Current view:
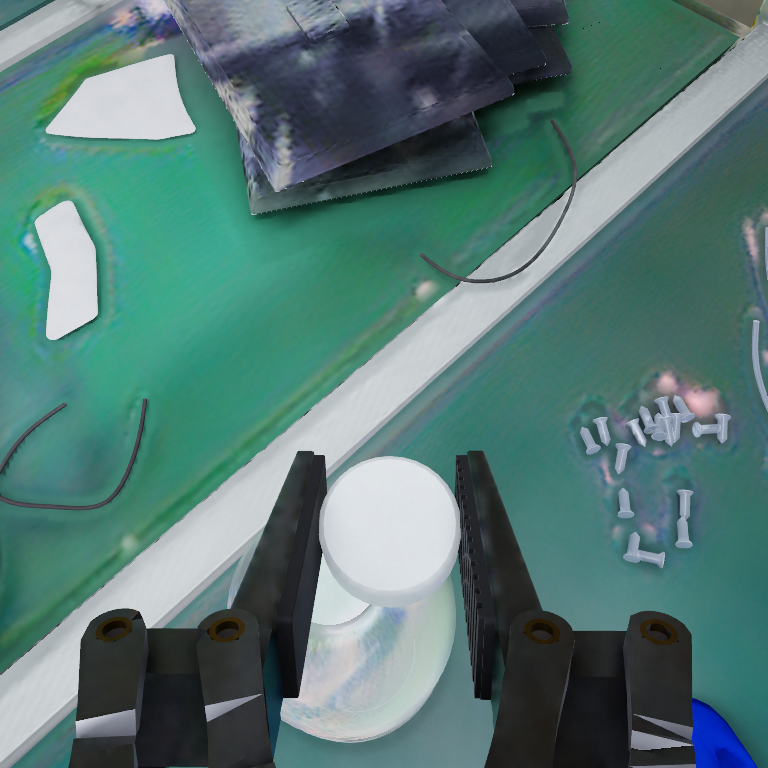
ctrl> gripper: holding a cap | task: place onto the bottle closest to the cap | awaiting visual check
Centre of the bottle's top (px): x=330, y=572
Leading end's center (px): x=390, y=537
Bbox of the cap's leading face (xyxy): [323, 472, 457, 607]
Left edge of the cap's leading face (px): x=322, y=537
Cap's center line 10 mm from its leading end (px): x=390, y=529
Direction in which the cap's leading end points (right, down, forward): [0.02, 0.41, 0.91]
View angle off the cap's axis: 12°

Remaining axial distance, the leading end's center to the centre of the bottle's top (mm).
Unclear when looking along the axis: about 21 to 44 mm. A look from the side would settle it.
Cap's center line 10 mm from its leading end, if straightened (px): x=389, y=527
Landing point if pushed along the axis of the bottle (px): x=393, y=561

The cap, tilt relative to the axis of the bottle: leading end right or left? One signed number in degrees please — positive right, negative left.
-1

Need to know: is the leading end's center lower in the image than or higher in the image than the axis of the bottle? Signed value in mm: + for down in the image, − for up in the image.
-3.1

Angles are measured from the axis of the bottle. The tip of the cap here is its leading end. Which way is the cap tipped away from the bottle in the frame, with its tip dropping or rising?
rising

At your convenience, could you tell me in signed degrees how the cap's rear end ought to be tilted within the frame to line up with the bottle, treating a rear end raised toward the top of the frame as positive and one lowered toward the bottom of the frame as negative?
+3°
